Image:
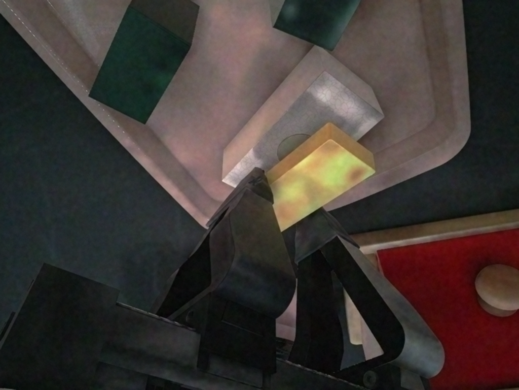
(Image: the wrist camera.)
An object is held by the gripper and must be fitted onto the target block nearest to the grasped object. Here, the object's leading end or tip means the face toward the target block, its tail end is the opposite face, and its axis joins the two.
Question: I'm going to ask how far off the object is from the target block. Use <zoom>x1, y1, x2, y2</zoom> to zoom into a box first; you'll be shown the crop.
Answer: <zoom>180, 60, 410, 290</zoom>
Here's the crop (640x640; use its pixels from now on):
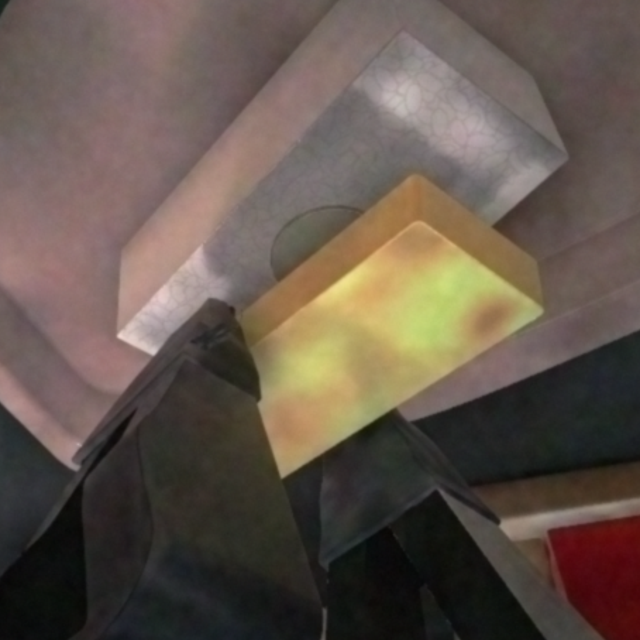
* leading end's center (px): (297, 352)
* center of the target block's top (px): (329, 259)
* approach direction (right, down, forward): [-0.03, -0.71, 0.70]
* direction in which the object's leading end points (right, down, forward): [0.09, -0.76, 0.64]
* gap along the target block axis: 10.9 mm

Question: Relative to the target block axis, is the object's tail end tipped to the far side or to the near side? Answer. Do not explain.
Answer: far side

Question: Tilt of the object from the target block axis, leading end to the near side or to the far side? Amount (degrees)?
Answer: 4° to the near side

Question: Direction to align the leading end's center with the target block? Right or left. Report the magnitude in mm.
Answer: 7.0 mm right

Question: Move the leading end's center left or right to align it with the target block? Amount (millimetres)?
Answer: 7.0 mm right

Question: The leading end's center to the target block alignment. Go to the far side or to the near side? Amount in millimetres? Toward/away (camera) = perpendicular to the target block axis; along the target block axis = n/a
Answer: 8.7 mm to the near side

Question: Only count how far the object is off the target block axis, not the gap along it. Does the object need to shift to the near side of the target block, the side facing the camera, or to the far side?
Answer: near

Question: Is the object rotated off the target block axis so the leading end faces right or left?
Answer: right
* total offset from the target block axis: 11.2 mm
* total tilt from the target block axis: 8°
